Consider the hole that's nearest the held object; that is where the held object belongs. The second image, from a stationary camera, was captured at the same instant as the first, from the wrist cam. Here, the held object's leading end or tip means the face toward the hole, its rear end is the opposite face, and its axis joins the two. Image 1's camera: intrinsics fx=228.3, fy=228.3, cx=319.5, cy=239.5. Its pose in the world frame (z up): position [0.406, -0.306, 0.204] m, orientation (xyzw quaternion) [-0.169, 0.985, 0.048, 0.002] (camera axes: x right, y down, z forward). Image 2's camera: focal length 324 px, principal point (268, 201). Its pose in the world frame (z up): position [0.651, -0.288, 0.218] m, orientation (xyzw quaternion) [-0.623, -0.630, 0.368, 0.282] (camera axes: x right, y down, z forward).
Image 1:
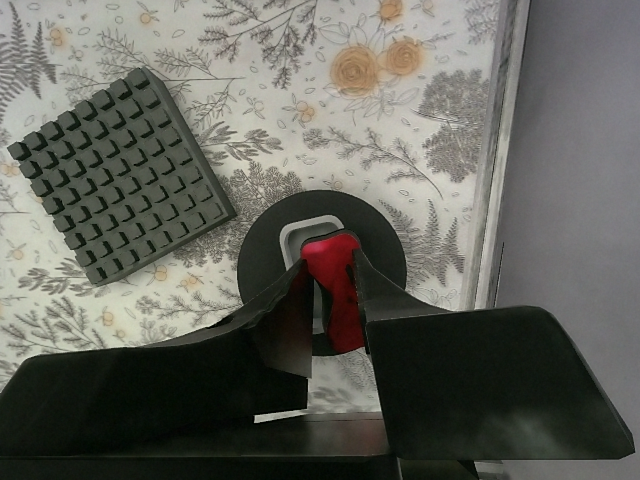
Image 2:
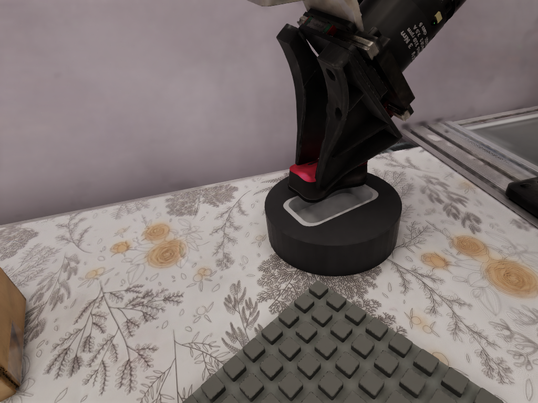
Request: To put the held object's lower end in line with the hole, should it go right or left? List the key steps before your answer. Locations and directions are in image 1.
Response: Leading end at (340, 283), hole at (321, 276)
Gap along the axis ≈ 8.6 mm
Pushed straight in, it lands at (339, 280)
Its miss has a component of 18.4 px right
Scale that way ≈ 1.34 px/mm
Offset = 18.4 / 1.34 = 13.7 mm
Final answer: Left

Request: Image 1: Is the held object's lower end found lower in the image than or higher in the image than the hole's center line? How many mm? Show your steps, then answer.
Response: Leading end at (340, 283), hole at (321, 276)
Gap along the axis ≈ 8.6 mm
Pushed straight in, it lands at (339, 280)
Its miss has a component of 3.8 px down in the image
Scale that way ≈ 1.31 px/mm
Offset = 3.8 / 1.31 = 2.9 mm
Final answer: 2.9 mm lower

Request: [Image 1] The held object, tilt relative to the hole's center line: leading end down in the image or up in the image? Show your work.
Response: Leading end at (340, 283)
20 mm back along its center line: (342, 295)
If it were straight, that would be at (342, 292)
The difference has a component of 2.9 px down in the image
At about 1.56 px/mm, that's 2.9 / 1.56 = 1.9 mm
Its rear end leans asin(1.9 / 20) = 5° that way, so its leading end points up in the image
Final answer: Up

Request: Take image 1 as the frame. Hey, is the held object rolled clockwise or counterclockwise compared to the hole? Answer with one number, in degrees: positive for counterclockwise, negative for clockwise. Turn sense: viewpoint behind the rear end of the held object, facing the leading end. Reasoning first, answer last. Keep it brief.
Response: Across its leading end, its midline runs from (312, 290) to (369, 275)
Matched to the hole, that would run from (311, 289) to (369, 277)
So it's rolled about 3° counterclockwise
Final answer: 3

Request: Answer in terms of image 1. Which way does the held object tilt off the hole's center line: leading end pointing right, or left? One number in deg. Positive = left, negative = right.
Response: 0
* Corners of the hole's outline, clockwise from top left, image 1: (280, 232), (338, 219), (360, 318), (304, 330)
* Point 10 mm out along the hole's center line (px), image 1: (321, 279)
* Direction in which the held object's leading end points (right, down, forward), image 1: [0.03, -0.19, 0.98]
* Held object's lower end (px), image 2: (327, 184)
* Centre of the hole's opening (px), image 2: (330, 199)
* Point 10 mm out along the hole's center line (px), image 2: (330, 190)
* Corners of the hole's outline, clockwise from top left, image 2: (284, 202), (347, 177), (377, 195), (310, 226)
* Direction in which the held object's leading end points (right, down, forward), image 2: [0.01, 0.83, 0.56]
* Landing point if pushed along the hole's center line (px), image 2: (327, 191)

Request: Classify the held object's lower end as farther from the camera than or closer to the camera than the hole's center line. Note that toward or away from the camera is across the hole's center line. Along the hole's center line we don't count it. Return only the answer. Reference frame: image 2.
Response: Farther
